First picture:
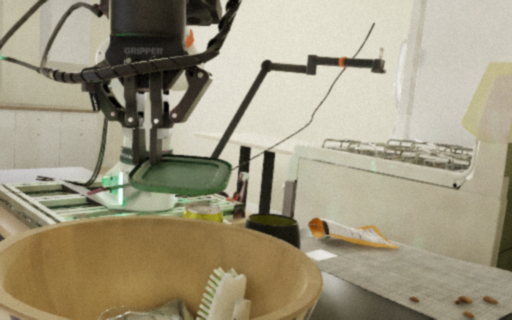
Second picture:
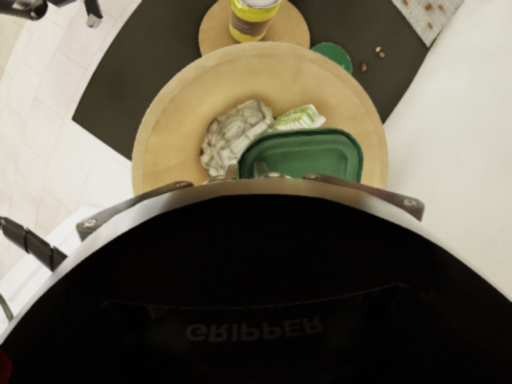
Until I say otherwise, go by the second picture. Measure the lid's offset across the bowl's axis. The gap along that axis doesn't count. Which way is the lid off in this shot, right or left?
It's off to the right.
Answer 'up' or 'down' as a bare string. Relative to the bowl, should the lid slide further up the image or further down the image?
down
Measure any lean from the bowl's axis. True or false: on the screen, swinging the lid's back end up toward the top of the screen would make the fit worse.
False
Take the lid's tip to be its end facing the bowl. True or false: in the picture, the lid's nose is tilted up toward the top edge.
True
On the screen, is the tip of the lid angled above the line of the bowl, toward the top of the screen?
Yes
